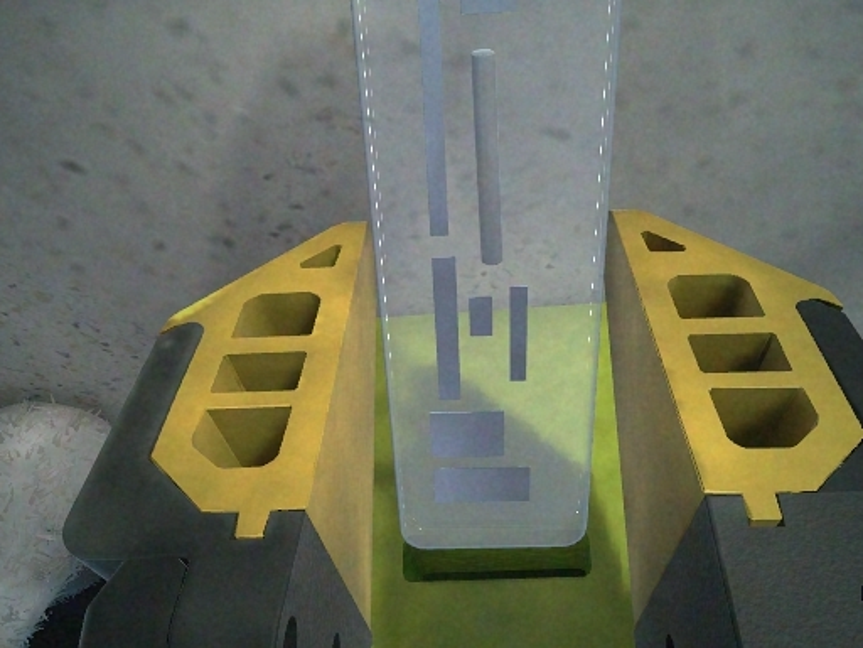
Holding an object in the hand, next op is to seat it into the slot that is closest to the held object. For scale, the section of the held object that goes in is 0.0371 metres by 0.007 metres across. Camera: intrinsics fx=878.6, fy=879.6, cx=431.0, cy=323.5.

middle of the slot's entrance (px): [495, 555]
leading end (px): [493, 538]
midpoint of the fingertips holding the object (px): [488, 229]
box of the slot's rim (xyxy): [402, 528, 592, 582]
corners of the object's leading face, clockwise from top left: [411, 527], [574, 523], [579, 549], [409, 553]
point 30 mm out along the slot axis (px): [484, 505]
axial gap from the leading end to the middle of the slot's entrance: 12.2 mm
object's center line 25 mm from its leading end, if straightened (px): [483, 492]
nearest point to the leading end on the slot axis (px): [491, 536]
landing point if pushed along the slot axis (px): [497, 557]
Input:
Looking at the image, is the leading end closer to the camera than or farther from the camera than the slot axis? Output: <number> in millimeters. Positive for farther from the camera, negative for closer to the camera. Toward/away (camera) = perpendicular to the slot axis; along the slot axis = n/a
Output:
-0.4
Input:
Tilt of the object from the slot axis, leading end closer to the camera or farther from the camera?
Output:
closer
